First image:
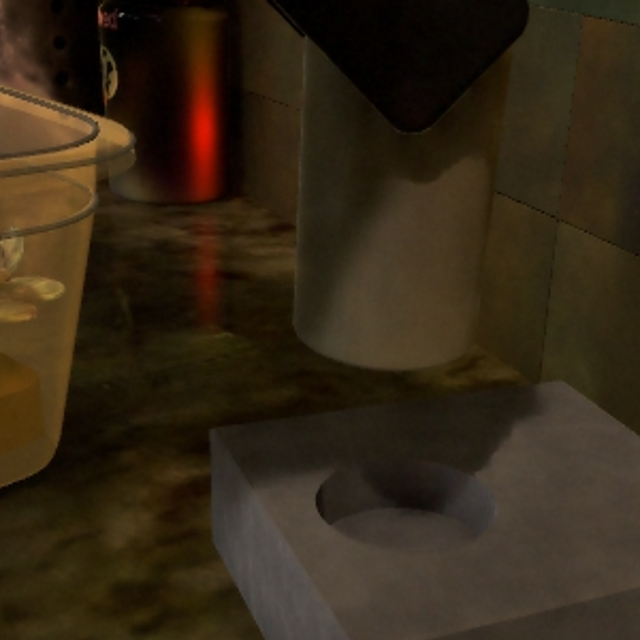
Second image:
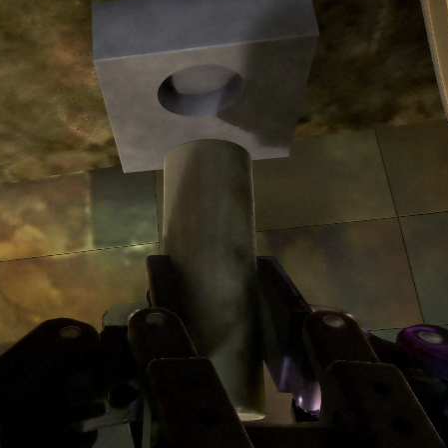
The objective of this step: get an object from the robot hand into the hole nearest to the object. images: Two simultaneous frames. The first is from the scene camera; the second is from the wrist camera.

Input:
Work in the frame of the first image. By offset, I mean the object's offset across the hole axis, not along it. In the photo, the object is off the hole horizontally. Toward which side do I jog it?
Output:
The right side

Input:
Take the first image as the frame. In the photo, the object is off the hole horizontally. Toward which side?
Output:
The left side

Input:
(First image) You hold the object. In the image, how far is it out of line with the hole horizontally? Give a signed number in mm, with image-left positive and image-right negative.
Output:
+5 mm

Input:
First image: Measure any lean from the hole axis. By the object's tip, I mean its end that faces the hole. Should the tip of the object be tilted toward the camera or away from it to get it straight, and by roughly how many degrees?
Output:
Toward the camera, 4°

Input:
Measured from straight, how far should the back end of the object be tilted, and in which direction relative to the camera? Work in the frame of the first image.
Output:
4°, away from the camera

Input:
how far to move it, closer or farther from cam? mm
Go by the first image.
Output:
farther, 3 mm

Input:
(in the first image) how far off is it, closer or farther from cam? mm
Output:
closer, 3 mm

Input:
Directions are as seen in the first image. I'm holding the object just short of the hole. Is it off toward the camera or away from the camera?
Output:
It's off toward the camera.

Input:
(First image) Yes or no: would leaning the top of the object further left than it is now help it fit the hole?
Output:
yes

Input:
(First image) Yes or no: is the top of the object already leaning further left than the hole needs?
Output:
no
